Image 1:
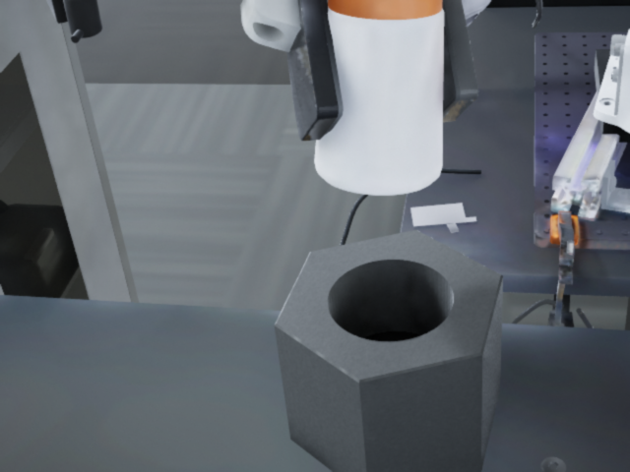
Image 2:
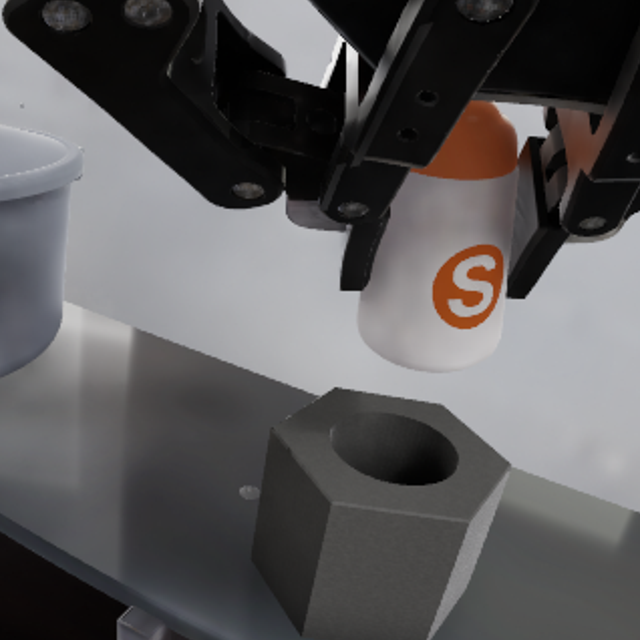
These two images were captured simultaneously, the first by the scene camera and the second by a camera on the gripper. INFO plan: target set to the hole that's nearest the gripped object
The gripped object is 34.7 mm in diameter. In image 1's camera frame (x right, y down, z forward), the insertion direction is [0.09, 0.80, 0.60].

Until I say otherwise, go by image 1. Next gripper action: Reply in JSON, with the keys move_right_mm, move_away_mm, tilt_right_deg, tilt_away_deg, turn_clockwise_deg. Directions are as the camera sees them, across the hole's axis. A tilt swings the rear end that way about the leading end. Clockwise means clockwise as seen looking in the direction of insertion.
{"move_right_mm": 1.5, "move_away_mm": -8.3, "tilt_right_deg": -5, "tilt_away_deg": -12, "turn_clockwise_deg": 0}

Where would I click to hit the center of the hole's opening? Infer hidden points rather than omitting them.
(390, 298)

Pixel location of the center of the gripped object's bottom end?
(377, 174)

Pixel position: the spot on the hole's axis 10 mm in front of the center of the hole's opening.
(388, 271)

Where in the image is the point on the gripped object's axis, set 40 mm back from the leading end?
(383, 30)

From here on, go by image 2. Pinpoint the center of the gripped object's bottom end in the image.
(427, 335)

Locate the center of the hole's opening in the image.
(394, 446)

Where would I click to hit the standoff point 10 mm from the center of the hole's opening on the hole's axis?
(403, 415)

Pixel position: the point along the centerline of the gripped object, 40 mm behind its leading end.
(445, 181)

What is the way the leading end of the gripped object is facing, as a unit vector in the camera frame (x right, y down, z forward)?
[-0.03, 0.79, 0.61]

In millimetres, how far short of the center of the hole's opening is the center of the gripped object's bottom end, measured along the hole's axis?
37.4 mm

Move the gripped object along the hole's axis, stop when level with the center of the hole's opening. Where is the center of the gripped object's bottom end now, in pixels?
(394, 463)

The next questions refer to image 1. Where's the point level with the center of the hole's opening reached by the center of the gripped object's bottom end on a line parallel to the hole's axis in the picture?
(384, 280)
